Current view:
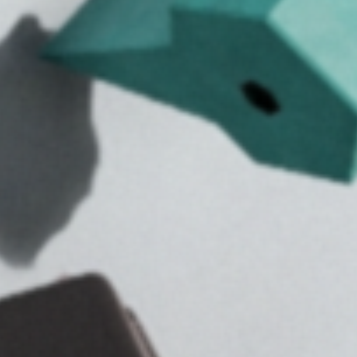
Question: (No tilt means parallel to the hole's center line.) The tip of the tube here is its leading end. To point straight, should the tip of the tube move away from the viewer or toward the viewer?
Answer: away
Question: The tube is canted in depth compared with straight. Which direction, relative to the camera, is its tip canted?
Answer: Toward the camera
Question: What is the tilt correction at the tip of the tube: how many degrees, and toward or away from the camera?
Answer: 12° away from the camera
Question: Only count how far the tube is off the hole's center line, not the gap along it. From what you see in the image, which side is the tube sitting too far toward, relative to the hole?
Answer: The left
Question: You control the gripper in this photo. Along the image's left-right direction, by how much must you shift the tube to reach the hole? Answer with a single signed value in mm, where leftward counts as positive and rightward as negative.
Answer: -2 mm
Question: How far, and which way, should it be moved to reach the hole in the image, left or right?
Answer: 2 mm right
